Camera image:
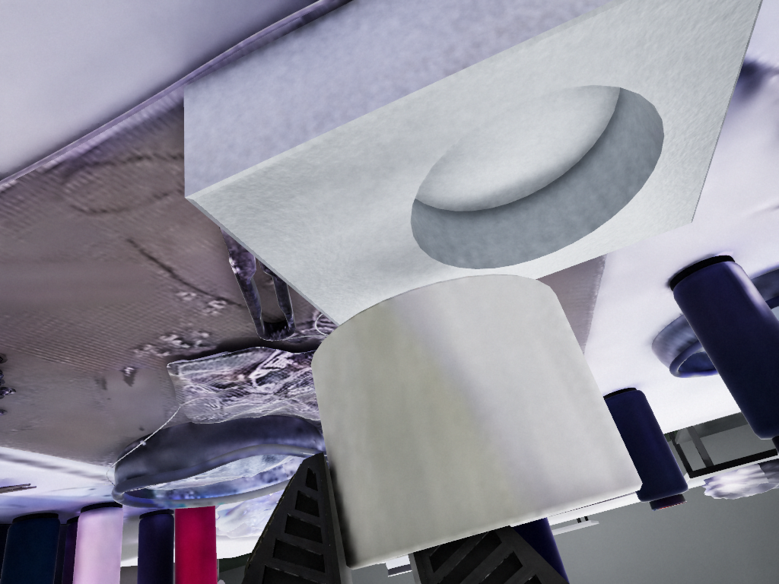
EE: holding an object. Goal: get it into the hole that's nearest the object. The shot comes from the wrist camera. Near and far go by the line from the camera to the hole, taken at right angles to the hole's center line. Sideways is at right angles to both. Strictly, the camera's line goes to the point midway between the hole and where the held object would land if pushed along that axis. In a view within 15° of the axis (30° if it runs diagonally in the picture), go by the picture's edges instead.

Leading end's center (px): [434, 340]
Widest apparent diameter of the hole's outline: 274 px
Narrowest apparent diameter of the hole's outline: 150 px
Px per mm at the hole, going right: 3.9
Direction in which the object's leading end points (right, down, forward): [-0.24, -0.85, 0.47]
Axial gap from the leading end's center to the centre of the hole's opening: 28.9 mm
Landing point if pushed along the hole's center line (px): [408, 251]
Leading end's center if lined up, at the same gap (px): [576, 285]
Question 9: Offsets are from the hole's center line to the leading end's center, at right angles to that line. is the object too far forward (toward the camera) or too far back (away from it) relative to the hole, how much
too far back, 2.8 mm
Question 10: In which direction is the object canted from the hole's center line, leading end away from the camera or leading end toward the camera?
Toward
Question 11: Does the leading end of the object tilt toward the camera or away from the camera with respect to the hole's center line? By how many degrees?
2 degrees toward
